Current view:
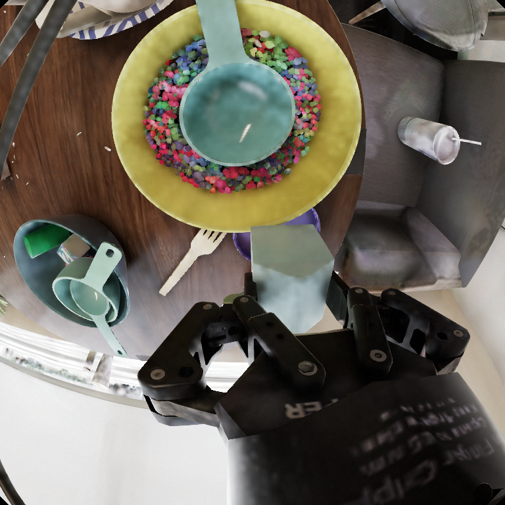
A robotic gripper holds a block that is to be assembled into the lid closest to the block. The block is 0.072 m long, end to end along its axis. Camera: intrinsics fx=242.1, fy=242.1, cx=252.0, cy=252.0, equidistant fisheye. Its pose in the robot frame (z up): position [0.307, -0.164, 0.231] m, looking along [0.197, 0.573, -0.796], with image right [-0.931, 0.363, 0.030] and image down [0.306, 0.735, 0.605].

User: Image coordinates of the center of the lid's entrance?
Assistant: [277, 233]
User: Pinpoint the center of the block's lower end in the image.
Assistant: [281, 252]
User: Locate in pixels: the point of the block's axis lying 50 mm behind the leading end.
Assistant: [291, 289]
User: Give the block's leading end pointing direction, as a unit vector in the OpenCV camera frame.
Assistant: [-0.04, -0.49, 0.87]
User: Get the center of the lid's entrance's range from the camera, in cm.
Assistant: 25.7 cm
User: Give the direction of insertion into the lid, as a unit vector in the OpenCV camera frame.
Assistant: [-0.03, -0.60, 0.80]
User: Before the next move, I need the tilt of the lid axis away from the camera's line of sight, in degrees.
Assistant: 34 deg
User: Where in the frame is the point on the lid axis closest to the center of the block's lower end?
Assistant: [283, 267]
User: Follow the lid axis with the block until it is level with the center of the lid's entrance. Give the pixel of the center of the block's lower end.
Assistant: [274, 220]
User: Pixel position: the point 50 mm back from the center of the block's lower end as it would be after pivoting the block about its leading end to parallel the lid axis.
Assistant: [289, 297]
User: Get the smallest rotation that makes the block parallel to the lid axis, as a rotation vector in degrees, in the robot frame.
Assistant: [-7, 3, 0]
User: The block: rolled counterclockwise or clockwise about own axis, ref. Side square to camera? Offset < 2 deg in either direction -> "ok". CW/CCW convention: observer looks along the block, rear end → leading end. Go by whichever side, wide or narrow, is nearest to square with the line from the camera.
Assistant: clockwise
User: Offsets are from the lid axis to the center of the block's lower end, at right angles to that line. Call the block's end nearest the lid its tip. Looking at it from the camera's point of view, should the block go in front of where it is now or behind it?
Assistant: behind
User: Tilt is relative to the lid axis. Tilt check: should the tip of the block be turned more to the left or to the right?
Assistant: right
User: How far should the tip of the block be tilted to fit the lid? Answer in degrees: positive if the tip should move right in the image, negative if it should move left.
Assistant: +2°
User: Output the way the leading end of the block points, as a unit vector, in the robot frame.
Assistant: [0.06, 0.12, -0.99]
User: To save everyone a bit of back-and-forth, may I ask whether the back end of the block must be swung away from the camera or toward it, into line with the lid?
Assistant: Away
